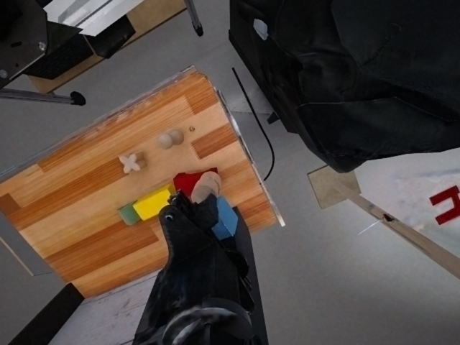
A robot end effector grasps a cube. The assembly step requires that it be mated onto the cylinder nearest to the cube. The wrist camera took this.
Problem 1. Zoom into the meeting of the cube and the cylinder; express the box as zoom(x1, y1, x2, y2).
zoom(160, 160, 260, 260)
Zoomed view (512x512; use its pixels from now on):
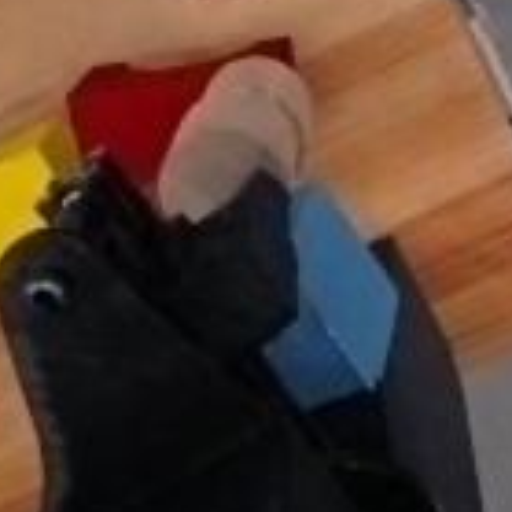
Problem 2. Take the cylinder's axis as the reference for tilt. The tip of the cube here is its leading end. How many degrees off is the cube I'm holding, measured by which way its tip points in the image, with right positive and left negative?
7°
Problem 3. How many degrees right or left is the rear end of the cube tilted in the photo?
7° left.
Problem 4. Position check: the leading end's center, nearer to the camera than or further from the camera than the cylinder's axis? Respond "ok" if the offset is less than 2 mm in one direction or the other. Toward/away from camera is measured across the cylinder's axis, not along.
ok
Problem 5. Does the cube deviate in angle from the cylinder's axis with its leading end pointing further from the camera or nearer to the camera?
Nearer
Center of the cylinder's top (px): (223, 190)
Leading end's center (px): (297, 262)
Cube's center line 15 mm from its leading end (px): (279, 309)
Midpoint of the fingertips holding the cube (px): (281, 289)
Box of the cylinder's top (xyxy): [158, 128, 289, 250]
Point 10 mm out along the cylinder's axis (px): (217, 208)
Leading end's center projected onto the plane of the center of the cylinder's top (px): (303, 212)
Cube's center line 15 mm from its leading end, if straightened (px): (292, 299)
